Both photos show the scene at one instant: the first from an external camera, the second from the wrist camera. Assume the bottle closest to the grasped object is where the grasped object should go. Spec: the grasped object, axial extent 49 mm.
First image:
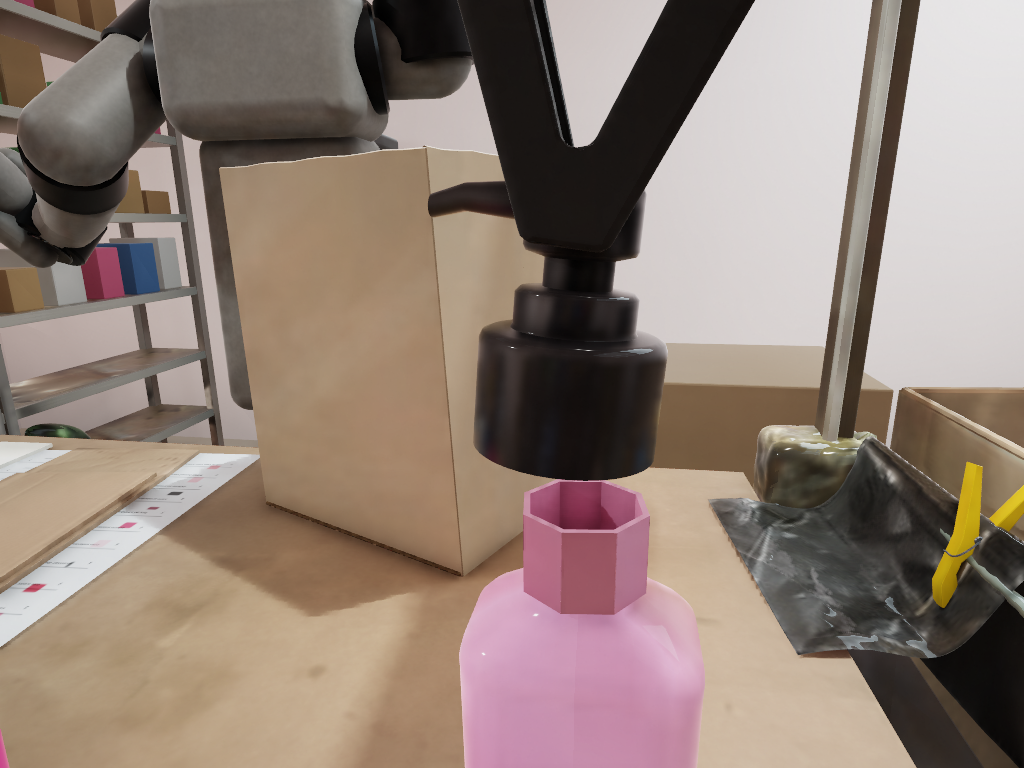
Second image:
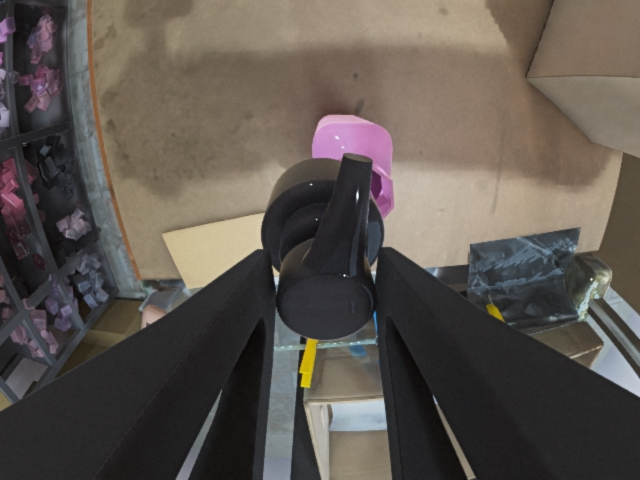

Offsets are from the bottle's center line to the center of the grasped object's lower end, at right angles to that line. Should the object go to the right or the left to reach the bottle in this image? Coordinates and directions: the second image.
The right
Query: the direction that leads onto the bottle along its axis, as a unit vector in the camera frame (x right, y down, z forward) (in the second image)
[0.00, -0.45, 0.89]
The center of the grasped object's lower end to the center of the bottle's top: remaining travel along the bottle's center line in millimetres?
20 mm
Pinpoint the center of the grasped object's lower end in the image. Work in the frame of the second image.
(321, 207)
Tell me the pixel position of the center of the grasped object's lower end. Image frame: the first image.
(562, 444)
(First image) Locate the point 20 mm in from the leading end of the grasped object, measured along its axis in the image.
(572, 344)
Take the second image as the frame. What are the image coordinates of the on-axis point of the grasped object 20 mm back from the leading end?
(323, 237)
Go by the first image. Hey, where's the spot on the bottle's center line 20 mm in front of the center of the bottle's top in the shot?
(586, 419)
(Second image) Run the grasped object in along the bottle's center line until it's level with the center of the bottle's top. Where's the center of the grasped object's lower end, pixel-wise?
(321, 190)
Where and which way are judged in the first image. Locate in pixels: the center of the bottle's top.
(584, 503)
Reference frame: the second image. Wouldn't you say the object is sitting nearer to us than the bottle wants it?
Yes
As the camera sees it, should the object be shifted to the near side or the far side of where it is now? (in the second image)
the far side
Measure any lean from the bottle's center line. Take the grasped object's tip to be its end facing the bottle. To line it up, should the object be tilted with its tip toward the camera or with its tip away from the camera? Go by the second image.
Tilt it 5° with its tip away from the camera.
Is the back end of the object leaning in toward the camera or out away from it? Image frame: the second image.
away
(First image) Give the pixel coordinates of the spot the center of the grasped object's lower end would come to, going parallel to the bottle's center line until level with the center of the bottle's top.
(561, 536)
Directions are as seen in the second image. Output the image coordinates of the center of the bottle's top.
(360, 198)
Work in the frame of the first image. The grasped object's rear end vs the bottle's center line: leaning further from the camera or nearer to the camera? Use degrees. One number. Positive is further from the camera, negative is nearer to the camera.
1
